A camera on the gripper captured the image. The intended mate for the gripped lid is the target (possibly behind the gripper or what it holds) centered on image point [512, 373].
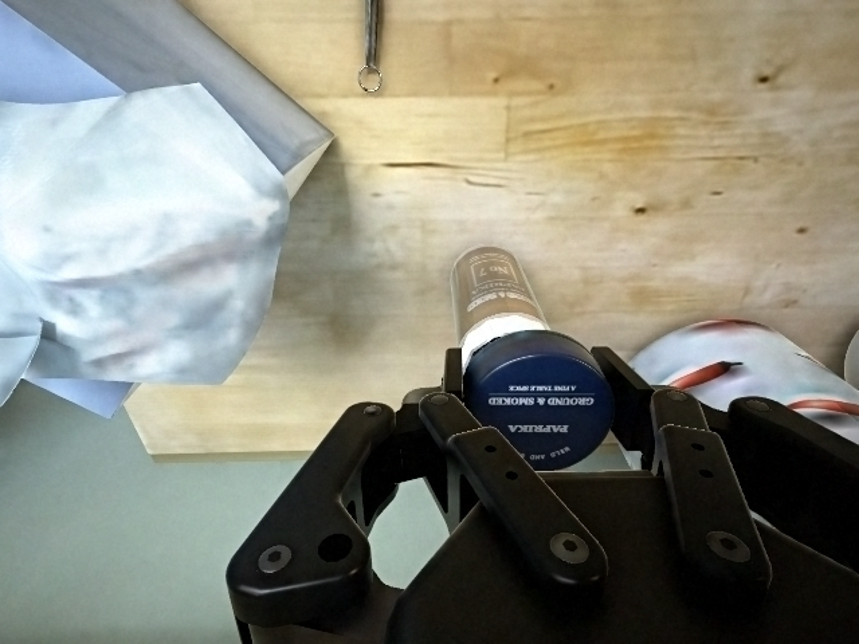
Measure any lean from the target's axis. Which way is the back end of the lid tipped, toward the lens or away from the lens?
Toward the lens
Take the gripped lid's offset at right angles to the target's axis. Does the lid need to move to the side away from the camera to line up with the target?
Yes
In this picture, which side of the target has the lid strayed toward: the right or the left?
It has strayed toward the right.
